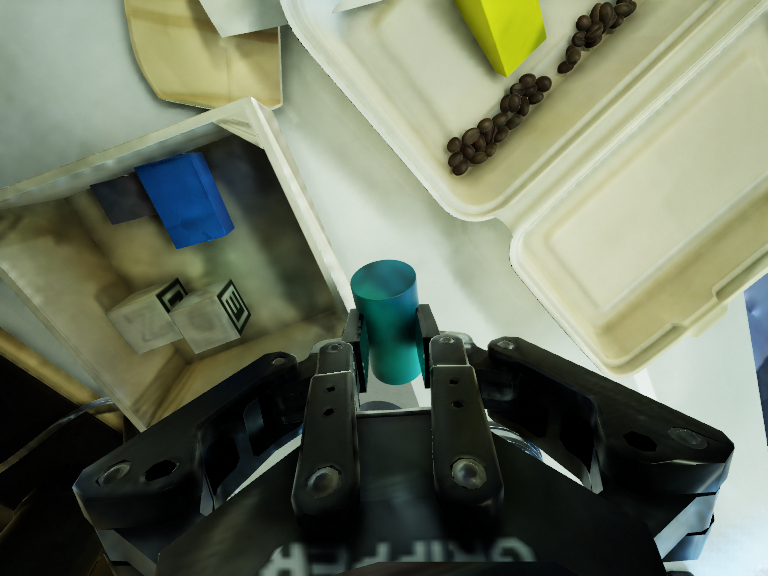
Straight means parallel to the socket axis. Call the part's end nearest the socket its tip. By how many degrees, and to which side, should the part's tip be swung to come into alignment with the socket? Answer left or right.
13 degrees, left

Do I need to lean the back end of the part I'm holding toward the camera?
No.

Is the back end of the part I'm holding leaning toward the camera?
Yes.

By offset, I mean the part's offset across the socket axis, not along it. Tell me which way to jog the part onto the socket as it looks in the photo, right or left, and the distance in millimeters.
Left, 3.2 millimeters

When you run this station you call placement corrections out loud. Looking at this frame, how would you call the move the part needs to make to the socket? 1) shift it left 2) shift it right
1

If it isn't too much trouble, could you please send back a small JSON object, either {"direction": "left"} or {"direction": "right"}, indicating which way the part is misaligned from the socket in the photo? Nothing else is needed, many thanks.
{"direction": "right"}

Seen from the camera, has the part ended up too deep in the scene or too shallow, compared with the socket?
Too deep
